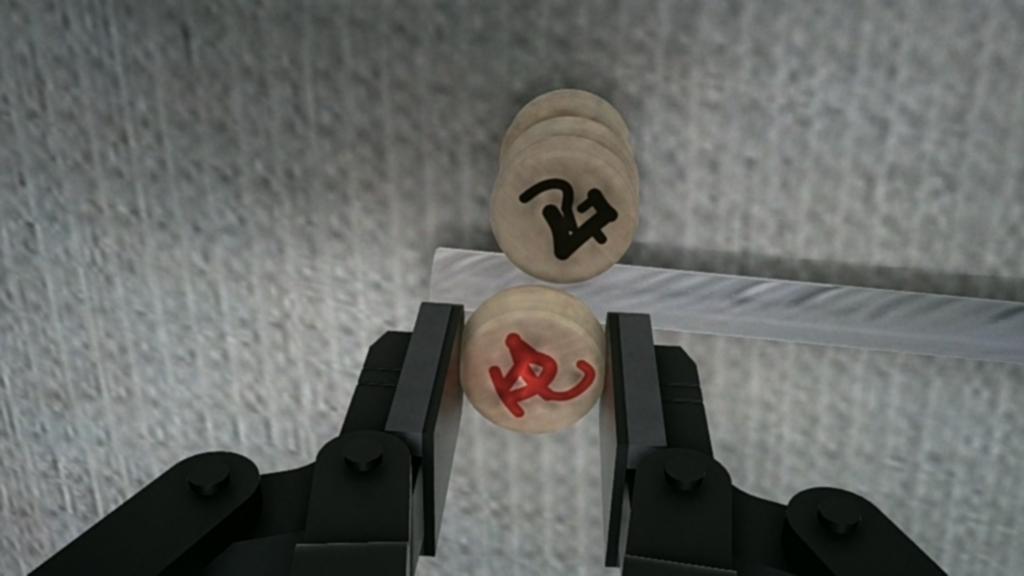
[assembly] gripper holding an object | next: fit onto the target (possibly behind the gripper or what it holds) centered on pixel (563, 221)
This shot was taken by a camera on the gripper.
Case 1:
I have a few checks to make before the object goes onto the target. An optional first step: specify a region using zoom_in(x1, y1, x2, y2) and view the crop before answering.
zoom_in(280, 6, 850, 576)
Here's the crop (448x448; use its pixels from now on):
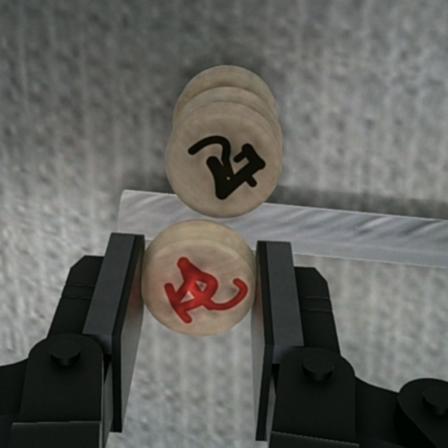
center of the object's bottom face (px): (199, 264)
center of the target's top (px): (222, 169)
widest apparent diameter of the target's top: 111 px
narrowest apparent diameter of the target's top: 103 px
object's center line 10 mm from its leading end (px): (197, 289)
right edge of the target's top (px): (278, 173)
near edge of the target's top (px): (227, 115)
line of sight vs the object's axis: 30.9°
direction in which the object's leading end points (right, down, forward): [0.06, -0.47, 0.88]
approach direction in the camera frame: [0.06, -0.41, 0.91]
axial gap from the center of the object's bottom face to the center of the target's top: 3.8 mm
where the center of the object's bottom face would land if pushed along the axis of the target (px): (200, 256)
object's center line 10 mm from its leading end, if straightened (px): (197, 286)
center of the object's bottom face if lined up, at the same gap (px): (222, 175)
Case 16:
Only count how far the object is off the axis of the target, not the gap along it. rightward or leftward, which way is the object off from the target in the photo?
leftward
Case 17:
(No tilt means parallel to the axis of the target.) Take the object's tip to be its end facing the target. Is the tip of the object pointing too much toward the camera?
Yes
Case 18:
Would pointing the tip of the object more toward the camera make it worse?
Yes
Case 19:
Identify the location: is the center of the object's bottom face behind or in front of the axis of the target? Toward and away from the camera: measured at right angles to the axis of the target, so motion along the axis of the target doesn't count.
behind
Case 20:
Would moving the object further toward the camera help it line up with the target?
Yes
